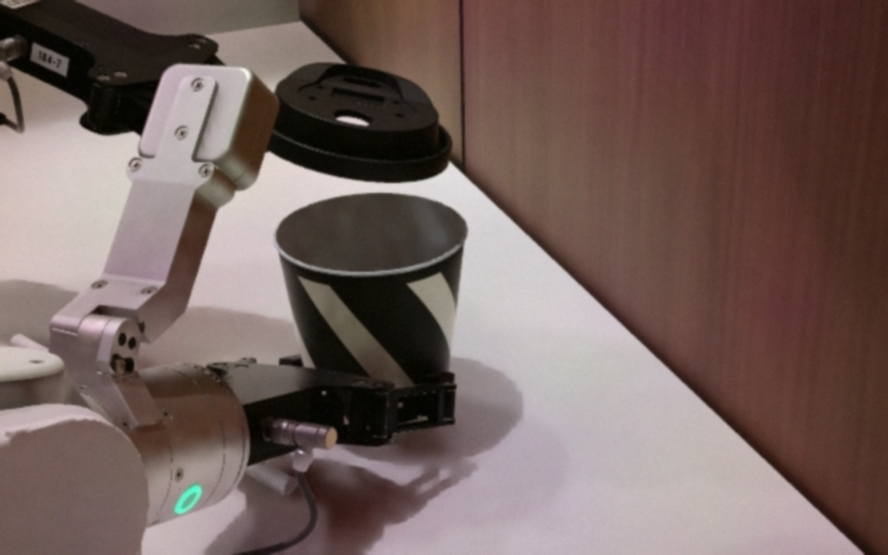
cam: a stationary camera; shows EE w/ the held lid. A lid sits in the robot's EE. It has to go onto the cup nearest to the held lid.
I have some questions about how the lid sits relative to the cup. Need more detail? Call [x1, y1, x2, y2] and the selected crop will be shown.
[170, 0, 530, 360]
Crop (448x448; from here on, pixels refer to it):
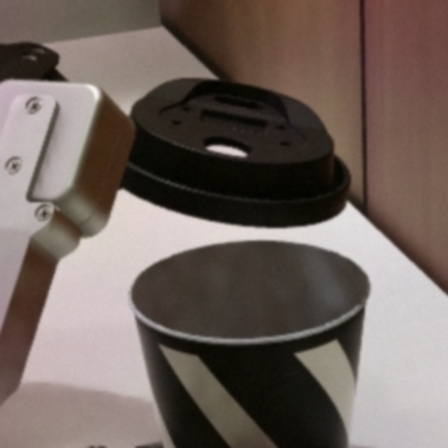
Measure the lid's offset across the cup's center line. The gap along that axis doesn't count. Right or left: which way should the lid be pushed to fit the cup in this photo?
It should be pushed to the right.
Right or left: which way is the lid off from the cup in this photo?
It's off to the left.
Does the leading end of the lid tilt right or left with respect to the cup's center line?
Left
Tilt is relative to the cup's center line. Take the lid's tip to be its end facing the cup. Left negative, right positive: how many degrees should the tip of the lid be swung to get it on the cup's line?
13°
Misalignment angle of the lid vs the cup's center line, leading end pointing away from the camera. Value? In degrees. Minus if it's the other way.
-1
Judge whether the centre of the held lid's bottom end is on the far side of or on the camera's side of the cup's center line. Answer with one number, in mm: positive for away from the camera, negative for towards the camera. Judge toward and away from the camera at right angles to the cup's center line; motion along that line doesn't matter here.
8.7
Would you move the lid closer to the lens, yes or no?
Yes
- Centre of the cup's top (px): [249, 287]
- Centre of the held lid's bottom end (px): [224, 177]
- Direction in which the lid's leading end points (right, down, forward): [-0.19, 0.89, 0.41]
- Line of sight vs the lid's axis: 70°
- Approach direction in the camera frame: [0.02, 0.90, 0.44]
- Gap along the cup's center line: 39.4 mm
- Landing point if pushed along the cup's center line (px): [229, 278]
